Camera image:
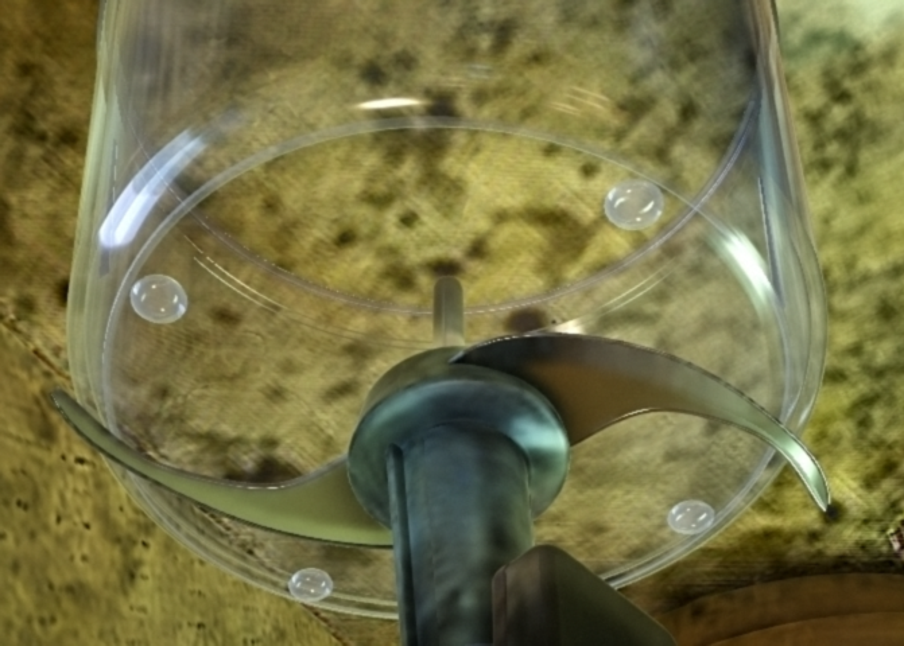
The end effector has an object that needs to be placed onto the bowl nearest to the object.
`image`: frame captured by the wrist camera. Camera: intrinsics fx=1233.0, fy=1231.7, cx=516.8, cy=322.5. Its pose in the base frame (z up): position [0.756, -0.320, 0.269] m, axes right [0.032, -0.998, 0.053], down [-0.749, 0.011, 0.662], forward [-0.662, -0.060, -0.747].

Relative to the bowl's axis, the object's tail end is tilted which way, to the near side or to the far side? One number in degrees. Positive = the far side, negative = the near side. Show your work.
Leading end at (457, 421)
30 mm back along its center line: (464, 575)
If it were straight, that would be at (461, 604)
The difference has a component of 25.8 px to the near side
At about 5.18 px/mm, that's 25.8 / 5.18 = 5.0 mm
Its tail end leans asin(5.0 / 30) = 10° that way, so its leading end points to the far side
Answer: -10
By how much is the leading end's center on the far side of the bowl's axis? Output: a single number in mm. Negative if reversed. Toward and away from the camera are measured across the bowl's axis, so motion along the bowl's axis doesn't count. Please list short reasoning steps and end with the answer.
Leading end at (457, 421), bowl at (454, 419)
Gap along the axis ≈ 6.5 mm
Pushed straight on, it lands at (456, 387)
Its miss has a component of 31.2 px to the near side
Scale that way ≈ 4.97 px/mm
Offset = 31.2 / 4.97 = 6.3 mm
Answer: -6.3
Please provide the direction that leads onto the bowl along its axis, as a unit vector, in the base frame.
[0.00, 0.00, -1.00]
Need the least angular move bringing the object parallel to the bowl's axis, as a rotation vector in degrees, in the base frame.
[-1, -10, 0]
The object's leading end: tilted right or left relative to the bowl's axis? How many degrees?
1° left
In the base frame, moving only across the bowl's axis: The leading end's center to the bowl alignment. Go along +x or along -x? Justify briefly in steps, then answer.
Move right ≈ -0.3 mm, along [0.01, -1.00, 0.00]
Move to the far side ≈ 6.3 mm, along [-1.00, -0.01, 0.00]
x: -0.3 × 0.01 + 6.3 × -1.0 = -6.3 mm
Answer: -x
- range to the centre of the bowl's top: 17.8 cm
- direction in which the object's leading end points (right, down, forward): [-0.07, -0.53, 0.85]
